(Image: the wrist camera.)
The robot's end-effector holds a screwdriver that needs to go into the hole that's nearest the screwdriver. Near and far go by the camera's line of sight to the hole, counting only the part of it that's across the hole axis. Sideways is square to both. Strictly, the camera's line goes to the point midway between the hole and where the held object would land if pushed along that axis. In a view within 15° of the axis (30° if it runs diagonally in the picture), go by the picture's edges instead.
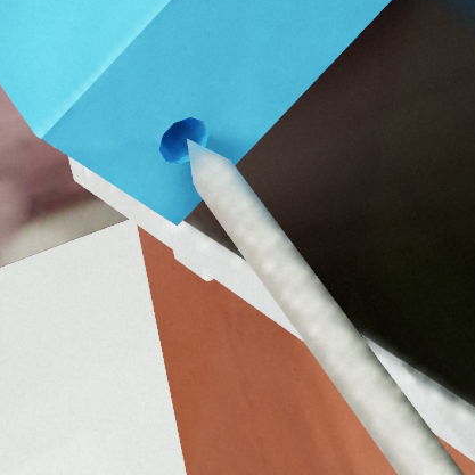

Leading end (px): [186, 138]
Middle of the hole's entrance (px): [184, 141]
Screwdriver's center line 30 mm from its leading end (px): [338, 346]
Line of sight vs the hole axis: 44 degrees
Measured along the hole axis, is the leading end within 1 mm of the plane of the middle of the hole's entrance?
Yes
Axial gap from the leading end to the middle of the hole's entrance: 0.0 mm
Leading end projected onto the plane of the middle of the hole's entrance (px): [186, 138]
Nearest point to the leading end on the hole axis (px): [184, 141]
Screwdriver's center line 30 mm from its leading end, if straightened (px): [337, 314]
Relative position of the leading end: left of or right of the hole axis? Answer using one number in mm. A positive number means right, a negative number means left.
0.4
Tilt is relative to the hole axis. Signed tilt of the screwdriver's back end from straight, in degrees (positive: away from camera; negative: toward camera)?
+9°
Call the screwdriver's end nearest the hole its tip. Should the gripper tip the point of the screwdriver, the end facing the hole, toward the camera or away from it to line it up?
Away from it
